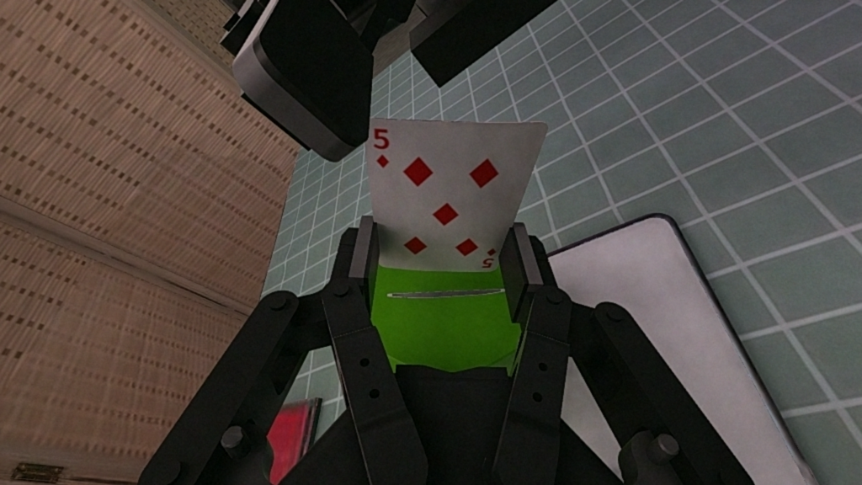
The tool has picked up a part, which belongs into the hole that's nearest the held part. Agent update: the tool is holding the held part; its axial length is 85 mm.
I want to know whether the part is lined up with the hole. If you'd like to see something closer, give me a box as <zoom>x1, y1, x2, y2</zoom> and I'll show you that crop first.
<zoom>240, 0, 660, 420</zoom>
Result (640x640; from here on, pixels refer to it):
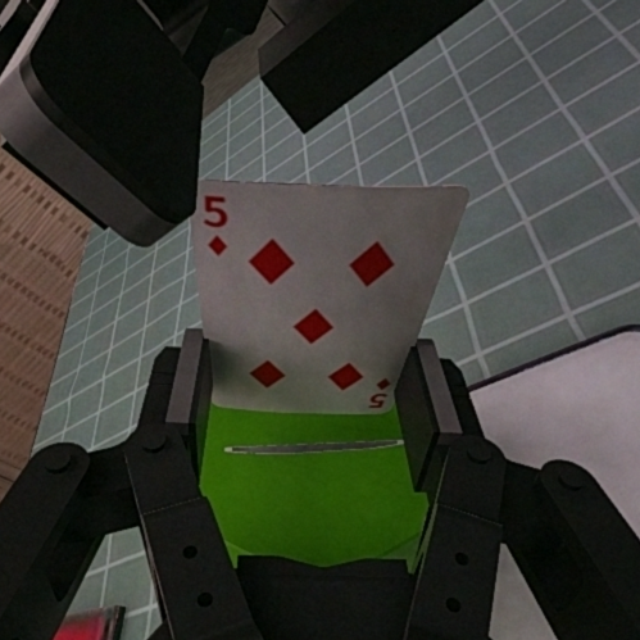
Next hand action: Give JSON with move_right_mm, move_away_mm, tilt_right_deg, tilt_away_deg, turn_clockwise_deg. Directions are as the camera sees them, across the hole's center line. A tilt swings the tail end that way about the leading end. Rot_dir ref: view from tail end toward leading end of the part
{"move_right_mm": 4.1, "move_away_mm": 6.2, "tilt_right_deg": -6, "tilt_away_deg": 15, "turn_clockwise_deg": 0}
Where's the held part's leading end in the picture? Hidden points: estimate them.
[301, 411]
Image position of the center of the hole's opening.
[315, 448]
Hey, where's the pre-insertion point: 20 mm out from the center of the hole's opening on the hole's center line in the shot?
[313, 406]
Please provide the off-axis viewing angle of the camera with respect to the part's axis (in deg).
31 deg
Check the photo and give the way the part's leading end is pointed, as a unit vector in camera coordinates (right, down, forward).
[-0.06, 0.56, 0.82]
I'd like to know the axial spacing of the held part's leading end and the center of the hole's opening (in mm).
24.4 mm
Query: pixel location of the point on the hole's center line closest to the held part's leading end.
[313, 396]
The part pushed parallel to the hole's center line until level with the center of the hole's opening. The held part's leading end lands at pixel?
[303, 462]
